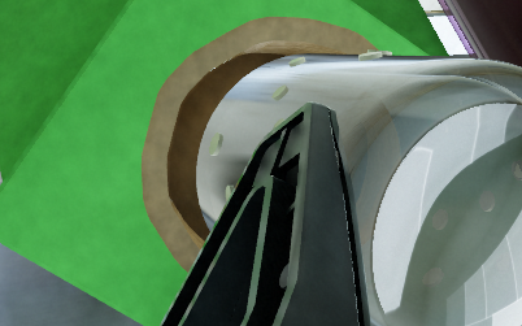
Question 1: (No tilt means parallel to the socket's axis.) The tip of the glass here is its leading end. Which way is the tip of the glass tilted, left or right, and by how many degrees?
Left, 13 degrees
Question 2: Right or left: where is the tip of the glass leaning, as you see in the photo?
left
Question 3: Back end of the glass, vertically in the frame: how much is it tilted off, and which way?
6°, down
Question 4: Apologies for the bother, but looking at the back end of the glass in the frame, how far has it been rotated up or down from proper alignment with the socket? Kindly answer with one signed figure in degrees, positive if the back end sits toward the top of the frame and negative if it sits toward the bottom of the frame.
-6°
